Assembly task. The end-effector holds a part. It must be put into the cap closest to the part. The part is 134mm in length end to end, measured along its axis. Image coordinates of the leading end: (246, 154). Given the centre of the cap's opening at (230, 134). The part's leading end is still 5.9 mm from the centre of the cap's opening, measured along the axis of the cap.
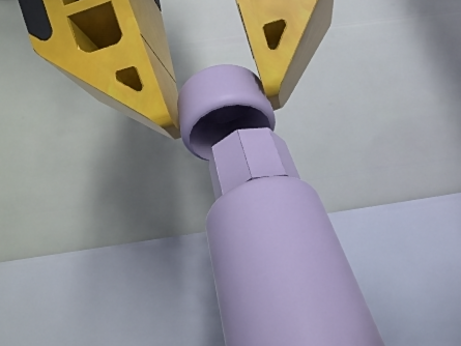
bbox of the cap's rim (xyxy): [189, 104, 269, 161]
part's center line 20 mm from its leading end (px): (275, 247)
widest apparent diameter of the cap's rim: 82 px
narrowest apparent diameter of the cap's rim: 54 px
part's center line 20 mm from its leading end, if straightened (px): (273, 248)
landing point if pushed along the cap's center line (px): (240, 133)
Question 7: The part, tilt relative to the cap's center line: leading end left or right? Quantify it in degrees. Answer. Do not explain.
0.9° left
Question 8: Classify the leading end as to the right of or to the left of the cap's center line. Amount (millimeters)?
2.3 mm right
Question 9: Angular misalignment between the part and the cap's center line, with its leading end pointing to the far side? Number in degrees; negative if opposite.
0.0
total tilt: 0.9°
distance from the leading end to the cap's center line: 2.4 mm
